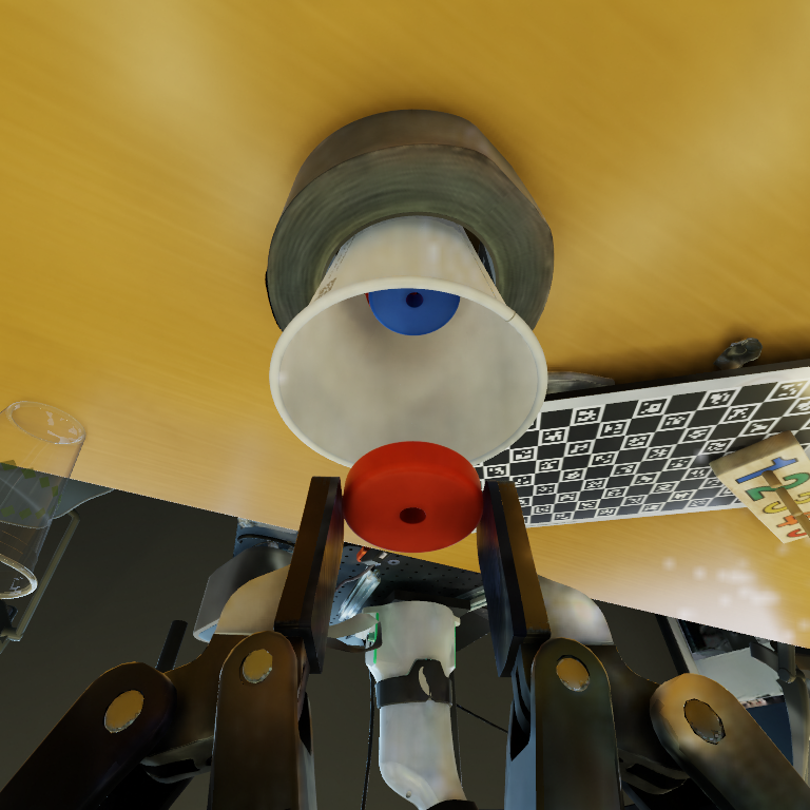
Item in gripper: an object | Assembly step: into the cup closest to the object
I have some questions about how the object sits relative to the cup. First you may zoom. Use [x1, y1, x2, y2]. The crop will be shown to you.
[160, 200, 630, 670]
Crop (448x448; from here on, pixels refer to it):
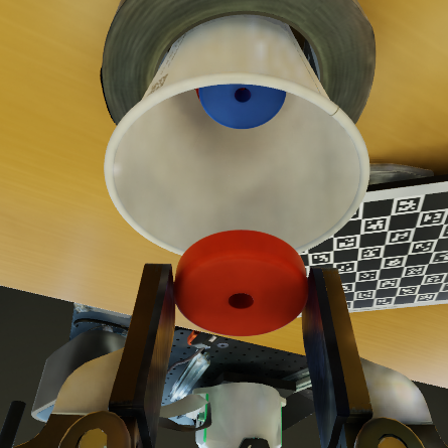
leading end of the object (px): (240, 273)
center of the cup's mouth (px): (237, 191)
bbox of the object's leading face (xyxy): [177, 226, 304, 310]
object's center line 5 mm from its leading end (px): (240, 286)
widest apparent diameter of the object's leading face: 127 px
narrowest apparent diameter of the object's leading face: 84 px
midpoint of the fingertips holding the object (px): (240, 285)
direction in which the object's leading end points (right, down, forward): [0.01, -0.63, 0.78]
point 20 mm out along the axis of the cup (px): (238, 237)
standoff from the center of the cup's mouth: 33 mm
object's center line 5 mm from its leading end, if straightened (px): (241, 288)

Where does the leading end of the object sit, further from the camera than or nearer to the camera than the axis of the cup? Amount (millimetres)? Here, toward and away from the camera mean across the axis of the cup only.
further, 1 mm

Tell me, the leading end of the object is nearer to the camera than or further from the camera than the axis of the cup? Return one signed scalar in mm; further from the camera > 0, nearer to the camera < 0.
1

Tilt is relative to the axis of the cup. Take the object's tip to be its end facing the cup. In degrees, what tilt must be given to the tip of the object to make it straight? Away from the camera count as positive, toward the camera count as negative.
-7°

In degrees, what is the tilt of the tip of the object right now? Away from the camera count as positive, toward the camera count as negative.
+7°
